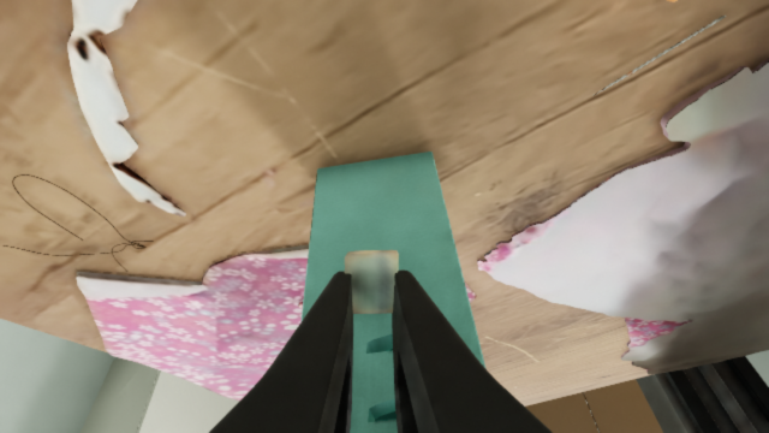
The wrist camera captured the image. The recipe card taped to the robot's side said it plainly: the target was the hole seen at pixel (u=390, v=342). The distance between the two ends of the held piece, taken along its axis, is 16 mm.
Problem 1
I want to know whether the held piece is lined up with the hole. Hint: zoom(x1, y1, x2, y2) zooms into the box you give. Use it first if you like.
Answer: zoom(270, 173, 530, 433)
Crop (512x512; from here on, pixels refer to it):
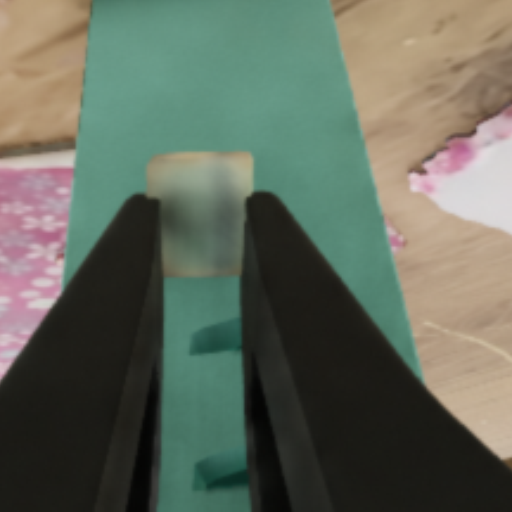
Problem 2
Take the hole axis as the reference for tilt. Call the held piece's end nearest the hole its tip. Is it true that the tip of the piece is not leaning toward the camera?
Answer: No
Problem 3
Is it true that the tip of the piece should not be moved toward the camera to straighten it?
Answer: Yes
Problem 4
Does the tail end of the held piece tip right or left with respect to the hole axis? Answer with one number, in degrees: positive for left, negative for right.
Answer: -12
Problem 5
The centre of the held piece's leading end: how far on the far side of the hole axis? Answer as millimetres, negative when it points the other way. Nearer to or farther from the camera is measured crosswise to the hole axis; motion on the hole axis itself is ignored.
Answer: -10
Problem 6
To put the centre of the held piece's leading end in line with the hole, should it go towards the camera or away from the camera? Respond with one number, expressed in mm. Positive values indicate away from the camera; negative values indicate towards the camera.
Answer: +10
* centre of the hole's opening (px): (237, 333)
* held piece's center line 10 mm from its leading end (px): (199, 201)
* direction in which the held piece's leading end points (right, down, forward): [-0.02, 0.84, 0.55]
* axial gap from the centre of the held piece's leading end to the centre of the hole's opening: 35 mm
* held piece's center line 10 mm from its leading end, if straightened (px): (181, 220)
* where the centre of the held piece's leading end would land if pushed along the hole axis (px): (241, 400)
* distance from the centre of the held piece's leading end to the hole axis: 10 mm
